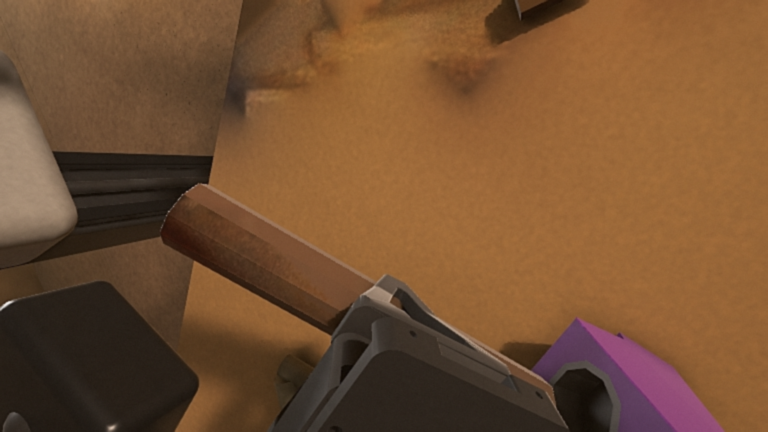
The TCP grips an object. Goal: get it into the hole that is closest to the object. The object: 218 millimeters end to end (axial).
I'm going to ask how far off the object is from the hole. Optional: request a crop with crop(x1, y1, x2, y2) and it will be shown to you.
crop(480, 192, 720, 432)
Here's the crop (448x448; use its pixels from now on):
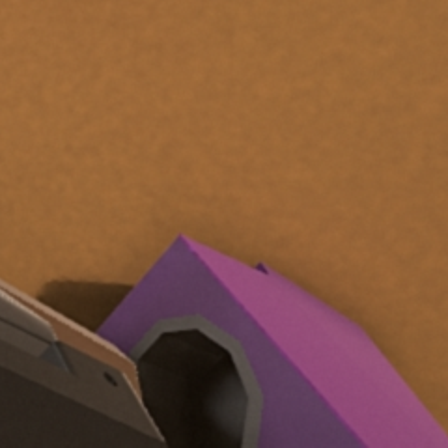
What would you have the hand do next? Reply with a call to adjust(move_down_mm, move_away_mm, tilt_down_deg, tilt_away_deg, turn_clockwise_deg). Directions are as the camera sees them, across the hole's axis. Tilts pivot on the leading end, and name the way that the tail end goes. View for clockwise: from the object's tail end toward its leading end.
adjust(-10.0, -25.2, 7, -4, 0)
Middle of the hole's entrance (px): [184, 398]
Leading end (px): [97, 403]
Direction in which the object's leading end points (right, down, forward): [0.85, 0.51, 0.10]
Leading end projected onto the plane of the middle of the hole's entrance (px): [110, 408]
